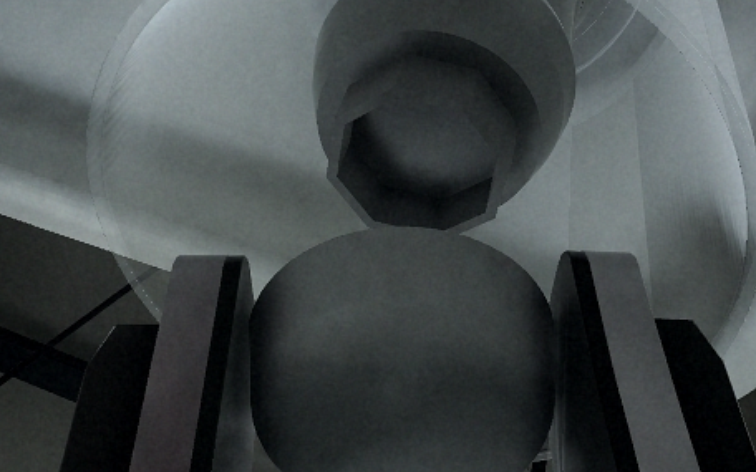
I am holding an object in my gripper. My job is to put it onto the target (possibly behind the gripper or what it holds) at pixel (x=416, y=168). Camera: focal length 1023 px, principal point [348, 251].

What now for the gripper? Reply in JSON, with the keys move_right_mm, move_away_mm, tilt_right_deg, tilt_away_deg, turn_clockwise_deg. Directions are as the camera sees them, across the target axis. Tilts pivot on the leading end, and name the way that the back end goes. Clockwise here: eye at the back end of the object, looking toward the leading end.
{"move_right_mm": -3.6, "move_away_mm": 4.5, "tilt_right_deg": -11, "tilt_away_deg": 3, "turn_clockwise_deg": 0}

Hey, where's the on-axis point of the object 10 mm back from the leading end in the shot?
[402, 421]

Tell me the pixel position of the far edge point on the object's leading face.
[373, 444]

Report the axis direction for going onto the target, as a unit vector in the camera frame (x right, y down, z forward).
[0.22, -0.64, 0.74]

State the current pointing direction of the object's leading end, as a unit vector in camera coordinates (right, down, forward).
[0.02, -0.64, 0.77]

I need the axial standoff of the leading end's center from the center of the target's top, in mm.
35.9 mm

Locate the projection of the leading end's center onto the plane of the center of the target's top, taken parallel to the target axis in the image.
[450, 148]

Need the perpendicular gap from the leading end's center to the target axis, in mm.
5.8 mm
